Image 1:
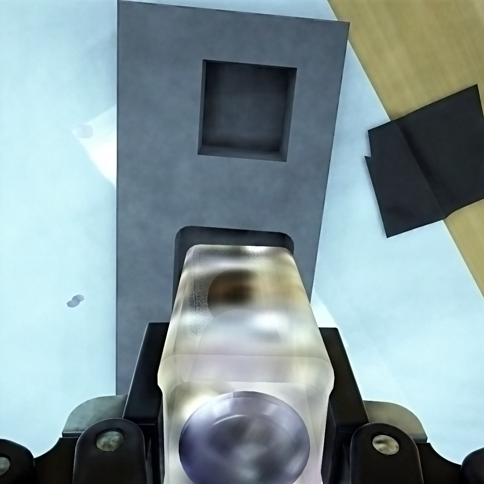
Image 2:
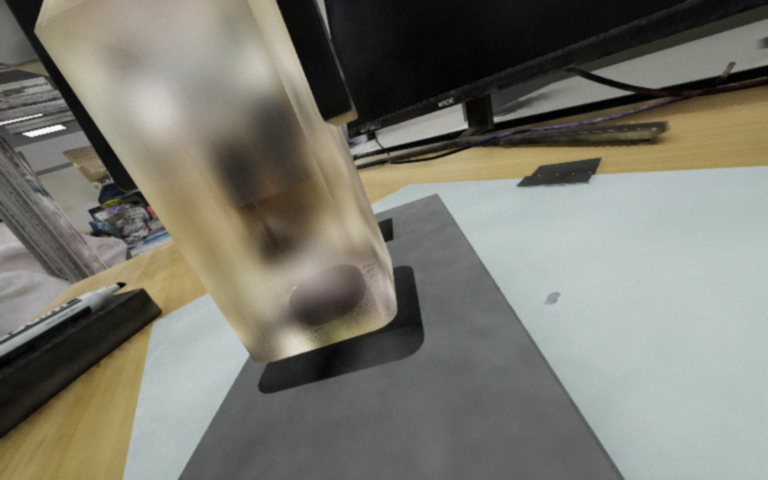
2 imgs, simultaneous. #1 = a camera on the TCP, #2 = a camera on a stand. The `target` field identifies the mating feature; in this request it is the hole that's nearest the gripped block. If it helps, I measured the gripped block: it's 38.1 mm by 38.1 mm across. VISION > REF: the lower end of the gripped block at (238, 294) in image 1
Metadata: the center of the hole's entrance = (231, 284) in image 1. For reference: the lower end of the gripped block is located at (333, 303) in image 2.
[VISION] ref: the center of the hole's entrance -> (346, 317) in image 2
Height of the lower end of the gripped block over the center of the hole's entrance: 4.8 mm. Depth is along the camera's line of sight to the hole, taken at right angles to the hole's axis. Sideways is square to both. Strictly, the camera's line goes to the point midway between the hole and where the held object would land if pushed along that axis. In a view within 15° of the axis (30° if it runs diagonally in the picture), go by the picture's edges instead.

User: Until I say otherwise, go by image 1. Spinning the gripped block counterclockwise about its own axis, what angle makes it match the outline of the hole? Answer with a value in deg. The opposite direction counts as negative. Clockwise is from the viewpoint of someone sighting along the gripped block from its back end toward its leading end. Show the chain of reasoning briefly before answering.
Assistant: Across its leading end, its midline runs from (185, 292) to (290, 295)
Matched to the hole, that would run from (185, 290) to (289, 297)
So it's rolled about 2° counterclockwise
Answer: -2

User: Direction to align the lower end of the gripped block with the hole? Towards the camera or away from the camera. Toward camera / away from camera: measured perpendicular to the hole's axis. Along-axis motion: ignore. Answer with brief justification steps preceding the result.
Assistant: Image 1: leading end at (238, 294), hole at (231, 284)
Image 2: leading end at (333, 303), hole at (346, 317)
Let g be the gap along the axis, d the offset away from image 1's camera, and s the offset to the right in image 1
s ≈ 2.4 mm
In image 1 it looks 3.6 mm out along the axis: 0.4 g + 0.92 d - 0.01 s = 3.6
In image 2 it looks 5.4 mm out along the axis: 0.85 g + 0.5 d + 0.14 s = 5.4
Solving: g = 4.9 mm, d = 1.8 mm
Answer: Towards
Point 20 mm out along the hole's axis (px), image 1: (231, 308)
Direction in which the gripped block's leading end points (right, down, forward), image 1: [-0.02, -0.32, 0.95]
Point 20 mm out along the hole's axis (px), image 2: (319, 258)
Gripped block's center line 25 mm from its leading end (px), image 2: (296, 227)
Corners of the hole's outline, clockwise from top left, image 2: (299, 296), (411, 262), (427, 352), (250, 398)
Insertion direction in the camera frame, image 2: [0.33, 0.87, 0.36]
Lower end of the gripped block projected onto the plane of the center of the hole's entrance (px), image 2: (339, 316)
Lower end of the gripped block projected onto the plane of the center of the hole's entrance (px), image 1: (237, 288)

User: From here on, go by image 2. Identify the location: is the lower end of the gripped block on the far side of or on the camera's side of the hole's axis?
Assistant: Far side

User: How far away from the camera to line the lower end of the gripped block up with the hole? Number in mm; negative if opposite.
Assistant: -2.4
